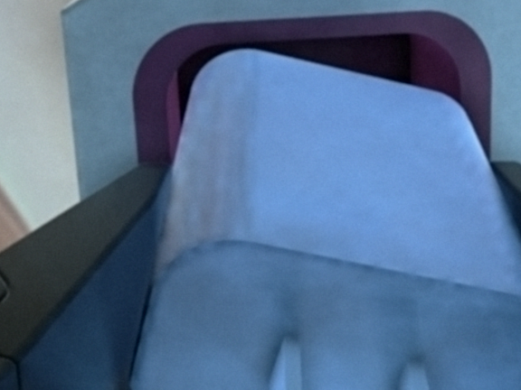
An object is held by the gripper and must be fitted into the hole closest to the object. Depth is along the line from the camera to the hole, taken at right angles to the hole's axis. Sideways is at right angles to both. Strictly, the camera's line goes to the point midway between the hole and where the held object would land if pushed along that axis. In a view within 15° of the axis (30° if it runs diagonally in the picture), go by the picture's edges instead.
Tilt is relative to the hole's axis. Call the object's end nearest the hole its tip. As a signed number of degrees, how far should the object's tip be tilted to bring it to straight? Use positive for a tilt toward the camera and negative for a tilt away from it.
-9.1°
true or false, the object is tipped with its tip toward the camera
true
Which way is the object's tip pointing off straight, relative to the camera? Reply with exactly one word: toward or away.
toward
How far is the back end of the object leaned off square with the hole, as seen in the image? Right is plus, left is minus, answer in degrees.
-8.4°
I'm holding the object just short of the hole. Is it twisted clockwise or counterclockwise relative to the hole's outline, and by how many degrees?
Clockwise, 16.4 degrees.
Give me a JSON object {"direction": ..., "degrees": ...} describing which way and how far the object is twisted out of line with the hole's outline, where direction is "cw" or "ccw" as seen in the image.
{"direction": "cw", "degrees": 16.4}
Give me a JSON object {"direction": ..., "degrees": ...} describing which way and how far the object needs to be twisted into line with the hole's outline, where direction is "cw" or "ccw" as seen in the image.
{"direction": "ccw", "degrees": 16.4}
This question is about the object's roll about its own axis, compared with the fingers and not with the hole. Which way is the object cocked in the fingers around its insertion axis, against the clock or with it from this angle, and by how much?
With the clock, 14.2°
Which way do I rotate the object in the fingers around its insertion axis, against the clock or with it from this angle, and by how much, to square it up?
Against the clock, 14.2°
